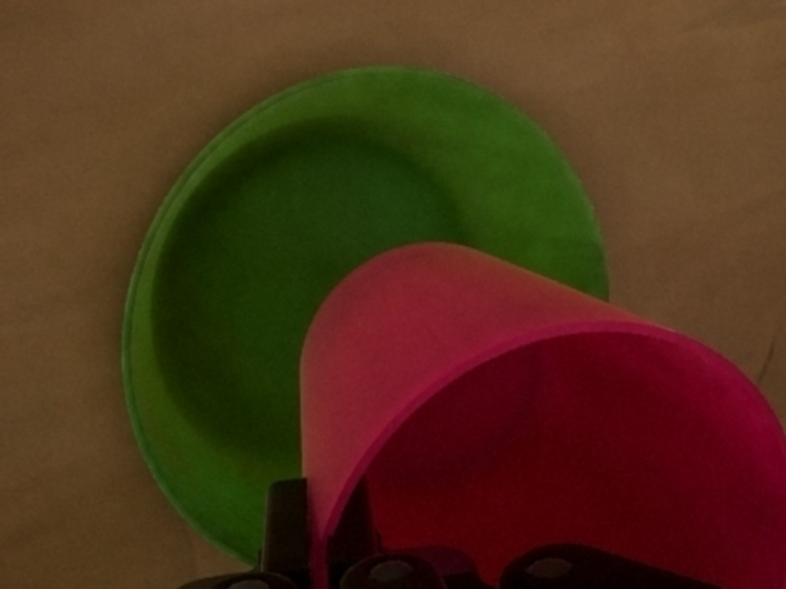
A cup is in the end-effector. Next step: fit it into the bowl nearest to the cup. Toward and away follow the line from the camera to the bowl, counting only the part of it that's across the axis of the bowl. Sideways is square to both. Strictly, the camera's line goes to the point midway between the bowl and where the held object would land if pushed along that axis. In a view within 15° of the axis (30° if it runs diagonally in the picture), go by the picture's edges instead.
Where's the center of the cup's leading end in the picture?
(425, 363)

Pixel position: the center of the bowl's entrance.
(393, 328)

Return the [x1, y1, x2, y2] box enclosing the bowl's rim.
[132, 74, 604, 580]

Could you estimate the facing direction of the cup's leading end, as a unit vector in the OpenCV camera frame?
[-0.30, -0.19, 0.93]

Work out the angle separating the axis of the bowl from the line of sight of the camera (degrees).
25.3

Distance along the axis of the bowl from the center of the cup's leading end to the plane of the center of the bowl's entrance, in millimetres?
8.6 mm

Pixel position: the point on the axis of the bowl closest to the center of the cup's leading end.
(408, 336)

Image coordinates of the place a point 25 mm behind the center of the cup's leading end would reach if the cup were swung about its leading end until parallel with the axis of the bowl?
(475, 391)

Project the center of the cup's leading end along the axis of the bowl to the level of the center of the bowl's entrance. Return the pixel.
(410, 355)

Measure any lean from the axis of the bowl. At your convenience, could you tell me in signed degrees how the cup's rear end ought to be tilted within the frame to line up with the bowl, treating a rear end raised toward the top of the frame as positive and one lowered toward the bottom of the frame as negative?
+10.4°

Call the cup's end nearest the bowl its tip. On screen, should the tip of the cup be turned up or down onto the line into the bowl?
down

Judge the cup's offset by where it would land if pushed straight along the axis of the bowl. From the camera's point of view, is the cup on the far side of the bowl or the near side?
The far side

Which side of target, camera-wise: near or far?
Far.

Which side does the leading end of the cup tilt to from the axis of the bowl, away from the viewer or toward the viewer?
away

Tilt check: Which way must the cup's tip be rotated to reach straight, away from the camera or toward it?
The tip must be rotated 4.2° toward the camera.

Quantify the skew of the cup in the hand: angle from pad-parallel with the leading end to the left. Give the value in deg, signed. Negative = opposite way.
7.7

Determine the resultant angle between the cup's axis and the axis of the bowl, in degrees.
11.2
